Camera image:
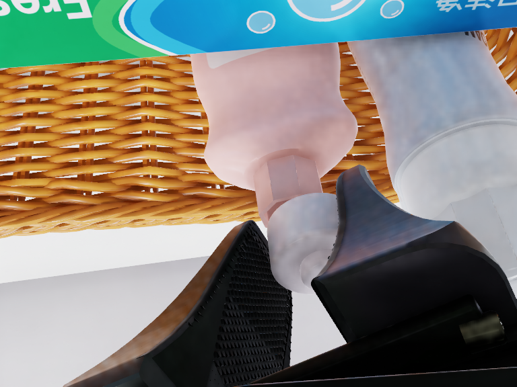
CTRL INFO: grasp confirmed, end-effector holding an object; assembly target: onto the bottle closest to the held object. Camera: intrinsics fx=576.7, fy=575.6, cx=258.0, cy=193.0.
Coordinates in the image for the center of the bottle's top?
(293, 213)

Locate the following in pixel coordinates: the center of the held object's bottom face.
(313, 224)

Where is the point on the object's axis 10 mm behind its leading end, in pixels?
(318, 252)

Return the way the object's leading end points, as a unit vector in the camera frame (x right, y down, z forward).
[-0.07, -0.69, 0.72]

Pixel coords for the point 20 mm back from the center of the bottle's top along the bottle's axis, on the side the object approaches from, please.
(304, 276)

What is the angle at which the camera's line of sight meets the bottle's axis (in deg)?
59°

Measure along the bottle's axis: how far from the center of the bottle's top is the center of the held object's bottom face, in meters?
0.0083 m

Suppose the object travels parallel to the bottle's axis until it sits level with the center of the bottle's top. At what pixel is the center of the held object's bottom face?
(308, 199)

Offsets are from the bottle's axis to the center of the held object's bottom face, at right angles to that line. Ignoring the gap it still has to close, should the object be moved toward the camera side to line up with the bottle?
No

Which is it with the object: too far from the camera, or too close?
Too close to the camera, 6.3 mm.

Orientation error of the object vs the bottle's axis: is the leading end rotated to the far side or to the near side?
Far side

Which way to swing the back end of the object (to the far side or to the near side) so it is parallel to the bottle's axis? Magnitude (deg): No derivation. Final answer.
Far side, 13°

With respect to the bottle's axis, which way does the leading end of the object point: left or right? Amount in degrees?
Right, 1°

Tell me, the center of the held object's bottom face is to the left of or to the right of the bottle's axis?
Right
